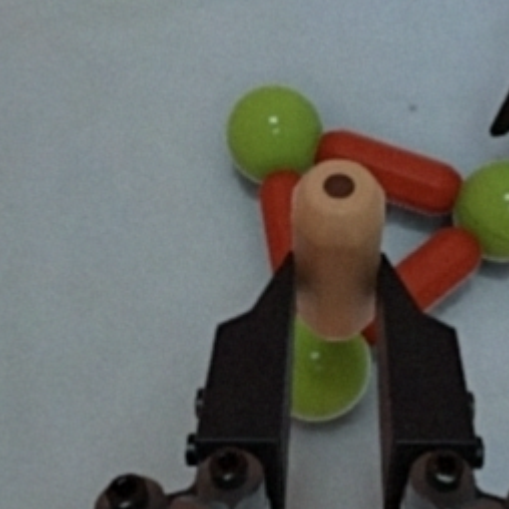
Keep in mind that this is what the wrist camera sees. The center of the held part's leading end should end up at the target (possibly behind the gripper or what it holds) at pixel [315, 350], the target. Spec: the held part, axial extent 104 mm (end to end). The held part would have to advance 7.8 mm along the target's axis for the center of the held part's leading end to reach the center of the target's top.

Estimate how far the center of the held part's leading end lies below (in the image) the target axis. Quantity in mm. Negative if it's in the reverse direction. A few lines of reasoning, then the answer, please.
Bottom at [334, 362], target at [315, 350]
Gap along the axis ≈ 7.8 mm
Pushed straight on, it lands at [333, 369]
Its miss has a component of 18.4 px down in the image
Scale that way ≈ 3.34 px/mm
Offset = 18.4 / 3.34 = 5.5 mm
Final answer: +5.5
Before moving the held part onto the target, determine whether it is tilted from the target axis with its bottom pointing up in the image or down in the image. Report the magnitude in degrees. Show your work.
Bottom at [334, 362]
50 mm back along its center line: [336, 266]
If it were straight, that would be at [338, 305]
The difference has a component of 40.8 px up in the image
At about 4.4 px/mm, that's 40.8 / 4.4 = 9.3 mm
Its back end leans asin(9.3 / 50) = 11° that way, so its bottom points down in the image
Final answer: down, 11 deg
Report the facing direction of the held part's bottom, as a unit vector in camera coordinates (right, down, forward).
[-0.02, 0.48, 0.88]
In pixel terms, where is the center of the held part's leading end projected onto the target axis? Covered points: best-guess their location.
[315, 343]
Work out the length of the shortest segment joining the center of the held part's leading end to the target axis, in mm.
7.7 mm
